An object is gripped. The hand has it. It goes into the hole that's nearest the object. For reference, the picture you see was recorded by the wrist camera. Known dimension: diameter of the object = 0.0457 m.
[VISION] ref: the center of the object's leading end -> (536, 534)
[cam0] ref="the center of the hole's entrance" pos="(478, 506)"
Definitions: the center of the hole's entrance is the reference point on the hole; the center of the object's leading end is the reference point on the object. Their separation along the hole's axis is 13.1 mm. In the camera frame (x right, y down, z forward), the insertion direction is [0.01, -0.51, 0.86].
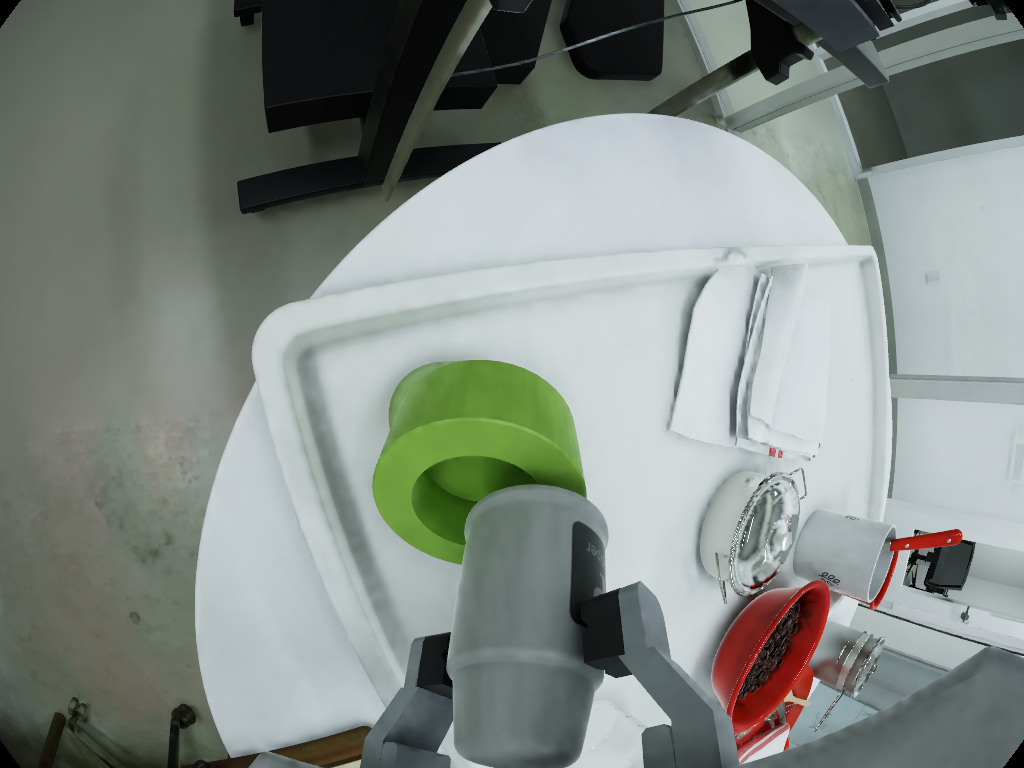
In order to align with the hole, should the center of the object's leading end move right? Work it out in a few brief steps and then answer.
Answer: Leading end at (536, 534), hole at (478, 506)
Gap along the axis ≈ 13.1 mm
Pushed straight in, it lands at (535, 505)
Its miss has a component of 57.3 px right
Scale that way ≈ 2.92 px/mm
Offset = 57.3 / 2.92 = 19.6 mm
=> No
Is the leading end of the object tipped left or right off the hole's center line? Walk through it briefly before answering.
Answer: Leading end at (536, 534)
50 mm back along its center line: (524, 680)
If it were straight, that would be at (541, 682)
The difference has a component of 17.1 px left
At about 4.05 px/mm, that's 17.1 / 4.05 = 4.2 mm
Its back end leans asin(4.2 / 50) = 5° that way, so its leading end points right
=> Right
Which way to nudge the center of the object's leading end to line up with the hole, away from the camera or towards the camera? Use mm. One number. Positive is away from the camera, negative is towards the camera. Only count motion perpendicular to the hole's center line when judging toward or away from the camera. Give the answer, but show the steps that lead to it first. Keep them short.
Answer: Leading end at (536, 534), hole at (478, 506)
Gap along the axis ≈ 13.1 mm
Pushed straight in, it lands at (535, 505)
Its miss has a component of 3.1 px towards the camera
Scale that way ≈ 1.96 px/mm
Offset = 3.1 / 1.96 = 1.6 mm
=> 1.6
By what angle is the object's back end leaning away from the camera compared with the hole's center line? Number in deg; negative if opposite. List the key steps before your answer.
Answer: If it were straight, the object would be seen about 51° from end-on
It's seen about 50° from end-on
Its back end leans 51 - 50 = 1° towards the camera, so its leading end points away from the camera
=> -1
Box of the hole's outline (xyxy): [411, 455, 545, 547]
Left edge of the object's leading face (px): (465, 527)
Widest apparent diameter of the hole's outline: 135 px
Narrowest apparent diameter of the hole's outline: 91 px
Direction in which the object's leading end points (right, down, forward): [0.10, -0.49, 0.87]
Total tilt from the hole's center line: 5°
